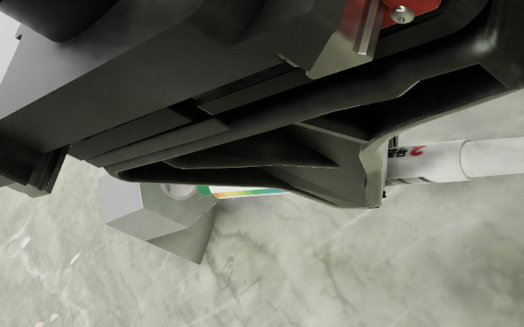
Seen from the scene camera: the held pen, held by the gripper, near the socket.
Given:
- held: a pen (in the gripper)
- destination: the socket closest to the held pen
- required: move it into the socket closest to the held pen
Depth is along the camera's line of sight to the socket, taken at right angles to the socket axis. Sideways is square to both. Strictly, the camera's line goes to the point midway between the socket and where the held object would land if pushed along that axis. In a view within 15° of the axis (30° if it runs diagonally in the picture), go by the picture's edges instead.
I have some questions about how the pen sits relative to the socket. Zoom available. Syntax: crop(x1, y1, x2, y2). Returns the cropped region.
crop(150, 120, 260, 230)
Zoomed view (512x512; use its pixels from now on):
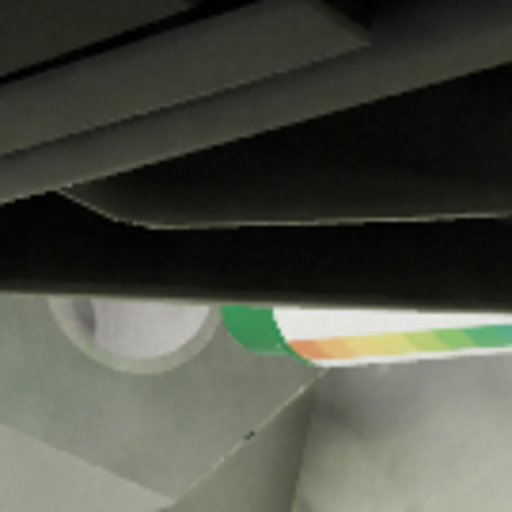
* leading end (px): (261, 295)
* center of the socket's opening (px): (136, 272)
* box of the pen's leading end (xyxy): [214, 235, 307, 356]
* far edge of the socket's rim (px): (207, 243)
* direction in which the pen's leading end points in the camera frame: [-0.69, 0.08, 0.72]
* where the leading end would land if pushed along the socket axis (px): (220, 312)
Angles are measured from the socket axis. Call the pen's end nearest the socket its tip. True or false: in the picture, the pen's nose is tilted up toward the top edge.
True
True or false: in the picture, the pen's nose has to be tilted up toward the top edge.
False
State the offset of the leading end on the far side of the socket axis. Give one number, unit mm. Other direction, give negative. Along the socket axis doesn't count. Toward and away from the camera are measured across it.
+5.1
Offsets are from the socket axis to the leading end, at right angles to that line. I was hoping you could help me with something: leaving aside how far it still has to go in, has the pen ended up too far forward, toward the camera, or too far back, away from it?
back
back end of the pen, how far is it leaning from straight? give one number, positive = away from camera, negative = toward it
+10°
